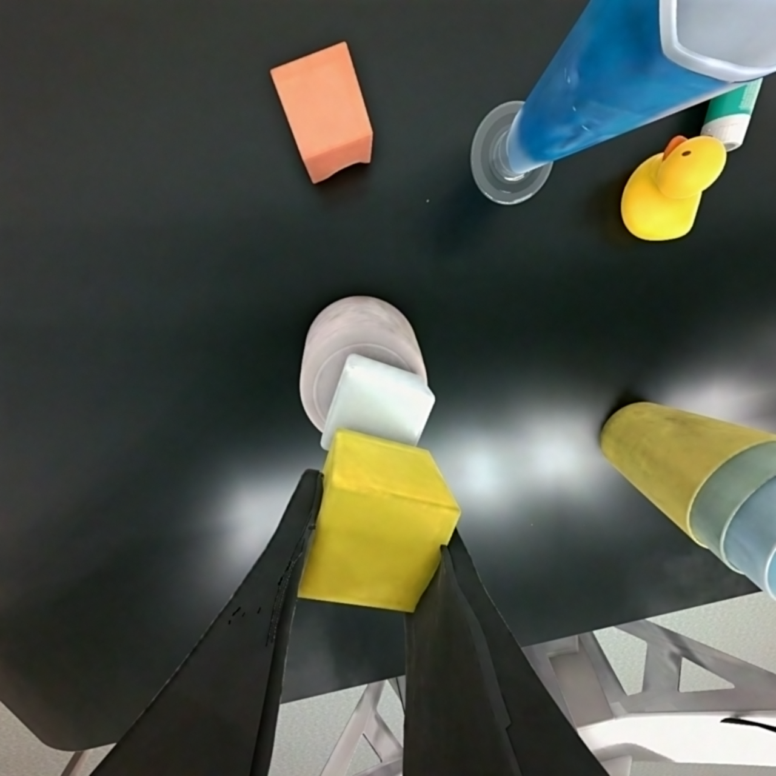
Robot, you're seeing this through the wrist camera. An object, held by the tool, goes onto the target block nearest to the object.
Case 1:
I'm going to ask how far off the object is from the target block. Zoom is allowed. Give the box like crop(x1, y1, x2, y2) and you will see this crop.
crop(200, 340, 490, 630)
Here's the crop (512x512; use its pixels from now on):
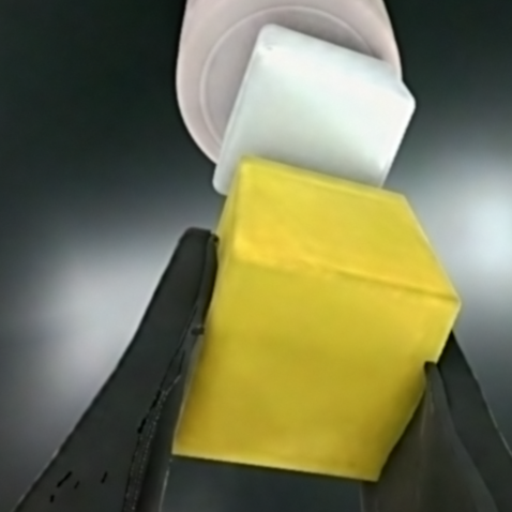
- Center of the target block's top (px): (314, 149)
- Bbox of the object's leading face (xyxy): [193, 151, 404, 334]
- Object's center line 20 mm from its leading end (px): (306, 315)
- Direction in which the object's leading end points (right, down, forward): [-0.12, -0.27, 0.96]
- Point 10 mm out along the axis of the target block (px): (318, 173)
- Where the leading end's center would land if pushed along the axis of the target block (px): (298, 240)
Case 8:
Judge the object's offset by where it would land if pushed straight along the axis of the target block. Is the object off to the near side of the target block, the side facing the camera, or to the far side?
far
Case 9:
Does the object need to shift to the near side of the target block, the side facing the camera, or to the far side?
near
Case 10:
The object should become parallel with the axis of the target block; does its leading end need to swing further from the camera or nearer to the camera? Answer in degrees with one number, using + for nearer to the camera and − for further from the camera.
3
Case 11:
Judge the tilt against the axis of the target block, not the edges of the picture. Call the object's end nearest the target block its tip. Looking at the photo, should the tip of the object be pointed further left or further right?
It should be pointed further right.
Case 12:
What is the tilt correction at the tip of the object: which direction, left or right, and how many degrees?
Right, 2°
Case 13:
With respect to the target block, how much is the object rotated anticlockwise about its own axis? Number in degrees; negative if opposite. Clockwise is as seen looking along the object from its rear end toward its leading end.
2
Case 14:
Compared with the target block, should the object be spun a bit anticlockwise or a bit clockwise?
clockwise
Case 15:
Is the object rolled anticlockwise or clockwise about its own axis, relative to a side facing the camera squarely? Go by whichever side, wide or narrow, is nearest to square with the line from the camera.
Clockwise
